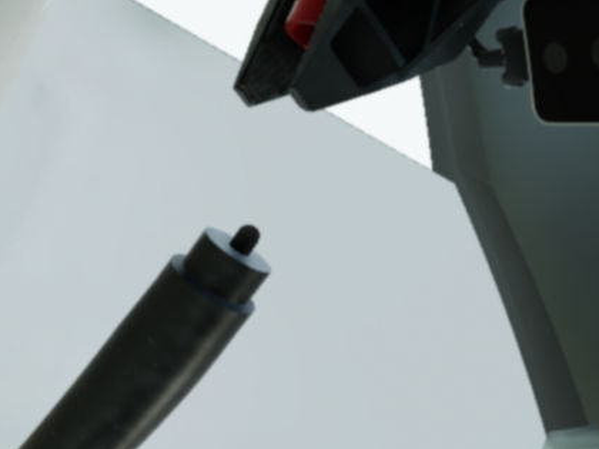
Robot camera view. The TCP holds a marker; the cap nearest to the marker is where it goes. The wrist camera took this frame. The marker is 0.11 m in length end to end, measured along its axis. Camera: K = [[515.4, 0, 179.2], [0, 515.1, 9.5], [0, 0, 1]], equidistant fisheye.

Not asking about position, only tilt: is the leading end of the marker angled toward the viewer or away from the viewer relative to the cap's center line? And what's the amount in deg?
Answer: 7 degrees toward

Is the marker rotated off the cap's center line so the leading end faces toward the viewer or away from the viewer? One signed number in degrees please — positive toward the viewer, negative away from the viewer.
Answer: 7

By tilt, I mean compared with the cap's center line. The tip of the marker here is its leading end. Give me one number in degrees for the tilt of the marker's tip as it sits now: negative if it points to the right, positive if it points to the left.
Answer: -7°

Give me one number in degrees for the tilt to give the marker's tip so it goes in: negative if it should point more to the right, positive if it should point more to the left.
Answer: +7°

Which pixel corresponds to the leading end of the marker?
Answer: (255, 226)

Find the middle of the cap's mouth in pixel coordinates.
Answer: (328, 44)

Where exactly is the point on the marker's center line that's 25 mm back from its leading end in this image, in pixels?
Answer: (176, 331)

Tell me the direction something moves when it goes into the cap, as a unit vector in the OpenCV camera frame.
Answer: [0.46, -0.85, 0.25]

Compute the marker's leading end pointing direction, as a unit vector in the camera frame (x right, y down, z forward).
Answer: [0.54, -0.83, 0.10]

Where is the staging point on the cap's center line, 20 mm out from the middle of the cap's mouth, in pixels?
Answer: (283, 142)

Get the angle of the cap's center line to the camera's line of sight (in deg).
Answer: 72

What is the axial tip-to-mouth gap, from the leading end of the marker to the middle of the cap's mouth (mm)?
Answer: 35.7

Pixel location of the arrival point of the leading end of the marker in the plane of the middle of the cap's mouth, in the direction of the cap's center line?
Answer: (339, 48)
